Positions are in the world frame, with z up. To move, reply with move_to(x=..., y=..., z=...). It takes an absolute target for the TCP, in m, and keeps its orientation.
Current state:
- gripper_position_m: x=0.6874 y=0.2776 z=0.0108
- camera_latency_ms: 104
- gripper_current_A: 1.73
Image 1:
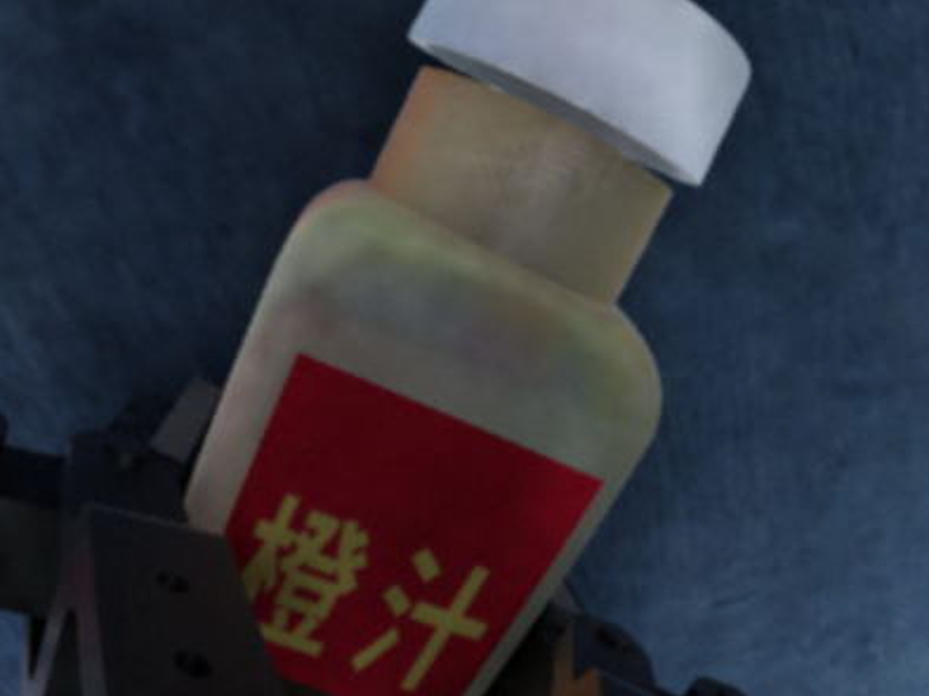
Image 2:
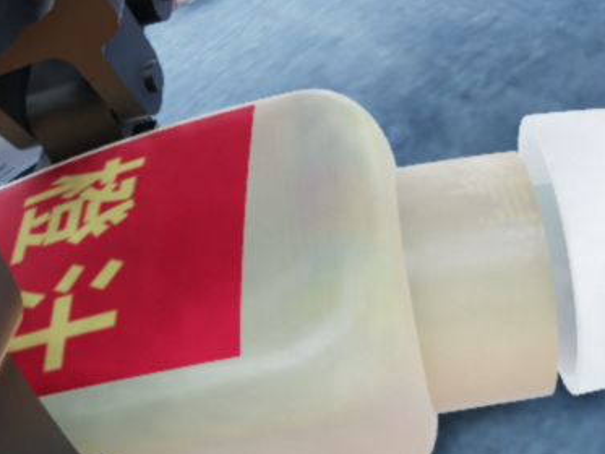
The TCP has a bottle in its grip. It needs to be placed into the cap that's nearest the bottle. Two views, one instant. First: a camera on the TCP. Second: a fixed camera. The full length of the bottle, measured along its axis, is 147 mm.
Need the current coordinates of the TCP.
x=0.6874 y=0.2776 z=0.0108
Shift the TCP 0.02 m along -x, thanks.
move_to(x=0.6674, y=0.2776, z=0.0108)
